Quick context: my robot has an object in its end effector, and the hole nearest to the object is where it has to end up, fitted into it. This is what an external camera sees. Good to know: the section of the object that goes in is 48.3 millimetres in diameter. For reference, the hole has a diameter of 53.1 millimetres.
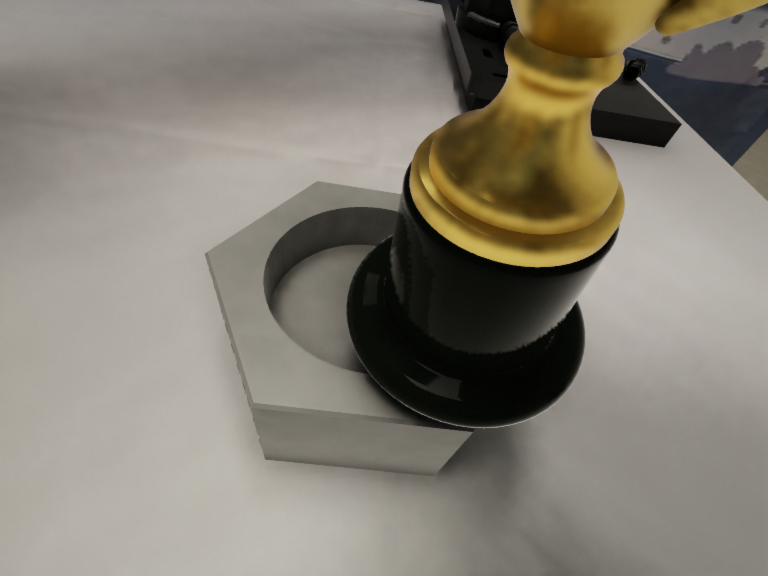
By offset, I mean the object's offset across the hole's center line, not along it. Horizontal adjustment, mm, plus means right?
-20.6 mm

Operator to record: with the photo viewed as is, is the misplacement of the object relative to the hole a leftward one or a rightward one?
Rightward

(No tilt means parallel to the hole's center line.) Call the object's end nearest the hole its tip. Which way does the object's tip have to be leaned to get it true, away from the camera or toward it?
Toward

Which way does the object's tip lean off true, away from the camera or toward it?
Away

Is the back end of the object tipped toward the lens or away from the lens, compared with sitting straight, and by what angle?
Toward the lens, 6°

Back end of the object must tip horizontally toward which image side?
Right

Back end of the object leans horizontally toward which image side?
Left

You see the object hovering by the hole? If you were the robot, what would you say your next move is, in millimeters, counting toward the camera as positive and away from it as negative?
-9.0 mm
